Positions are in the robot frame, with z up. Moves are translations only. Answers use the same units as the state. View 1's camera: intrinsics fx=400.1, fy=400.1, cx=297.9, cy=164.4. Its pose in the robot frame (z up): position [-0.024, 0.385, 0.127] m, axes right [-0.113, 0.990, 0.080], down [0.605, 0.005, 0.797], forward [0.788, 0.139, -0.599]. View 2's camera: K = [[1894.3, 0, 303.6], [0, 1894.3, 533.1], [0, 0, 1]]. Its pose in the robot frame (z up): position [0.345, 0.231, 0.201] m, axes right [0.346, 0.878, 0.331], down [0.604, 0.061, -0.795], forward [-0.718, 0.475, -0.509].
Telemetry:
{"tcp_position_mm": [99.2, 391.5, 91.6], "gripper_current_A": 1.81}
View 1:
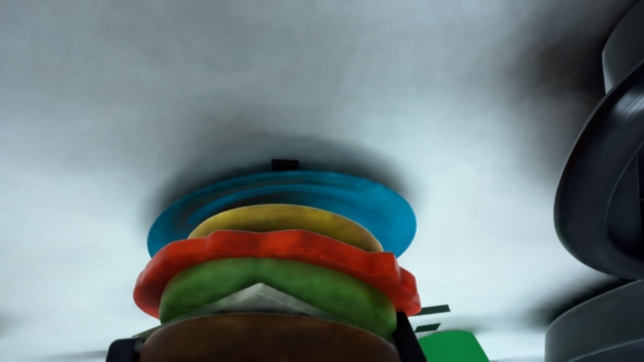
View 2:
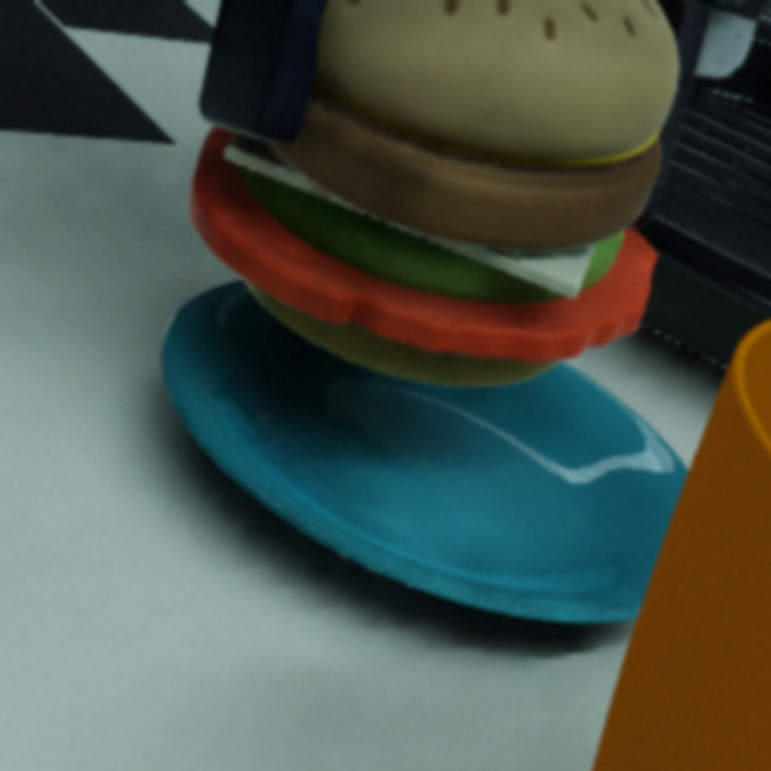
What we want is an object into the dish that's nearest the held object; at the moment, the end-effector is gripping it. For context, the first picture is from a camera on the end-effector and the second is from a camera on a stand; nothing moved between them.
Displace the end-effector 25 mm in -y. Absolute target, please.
[99.2, 366.5, 91.6]

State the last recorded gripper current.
1.81 A
